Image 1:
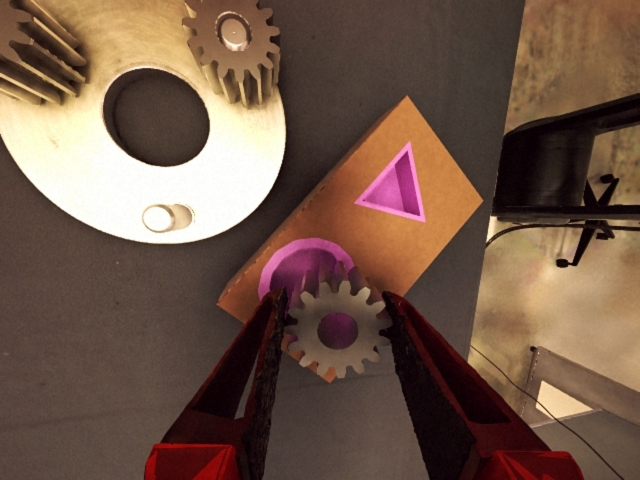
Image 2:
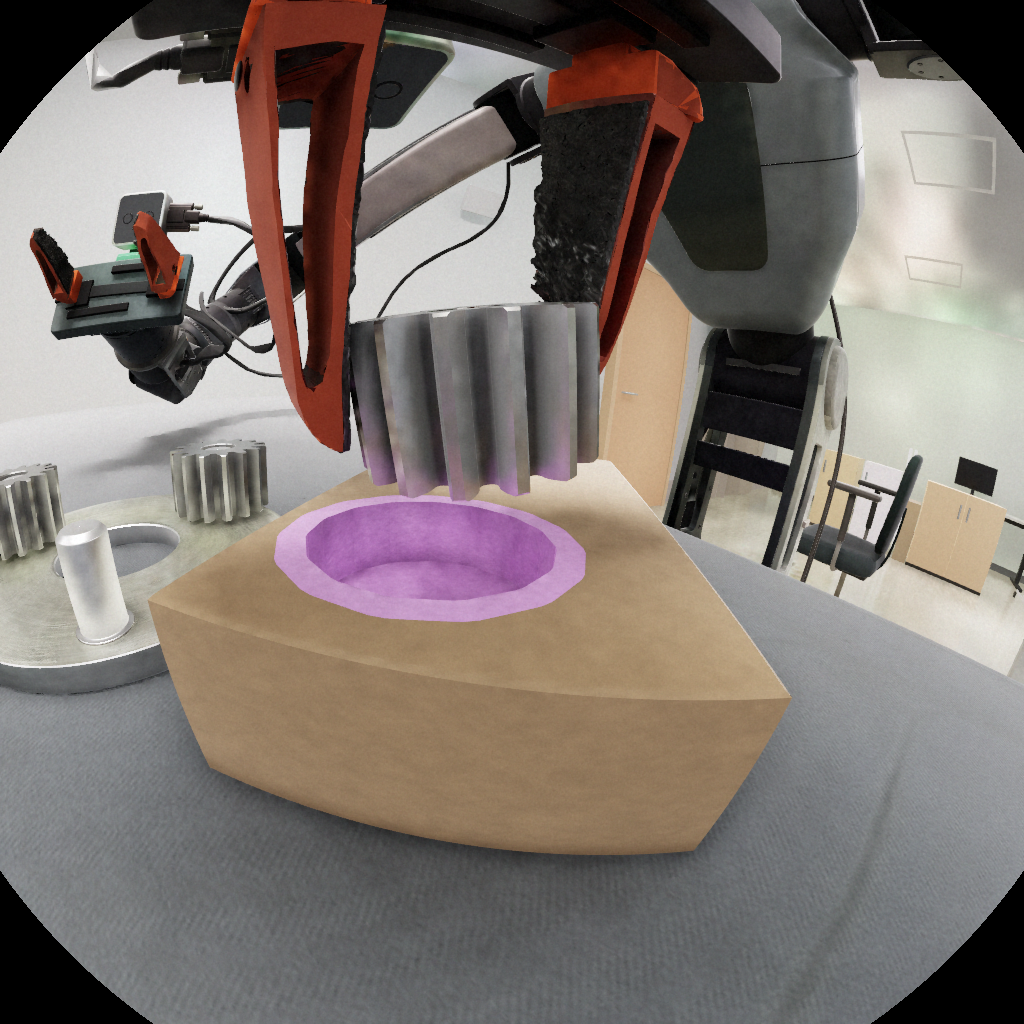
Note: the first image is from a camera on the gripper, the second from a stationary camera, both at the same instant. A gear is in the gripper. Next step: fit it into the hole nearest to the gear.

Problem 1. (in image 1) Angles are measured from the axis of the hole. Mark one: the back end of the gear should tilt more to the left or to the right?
right
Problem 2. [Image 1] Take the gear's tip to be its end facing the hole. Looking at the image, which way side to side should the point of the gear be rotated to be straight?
Left
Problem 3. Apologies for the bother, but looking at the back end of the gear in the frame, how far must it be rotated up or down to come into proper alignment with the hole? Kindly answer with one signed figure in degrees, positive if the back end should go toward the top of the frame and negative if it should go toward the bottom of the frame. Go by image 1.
+3°
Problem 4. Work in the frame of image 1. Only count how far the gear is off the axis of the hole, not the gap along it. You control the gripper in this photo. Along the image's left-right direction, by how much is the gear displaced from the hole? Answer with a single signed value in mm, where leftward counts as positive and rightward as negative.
-8 mm
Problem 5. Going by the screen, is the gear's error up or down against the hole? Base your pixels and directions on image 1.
The error is down on the screen.
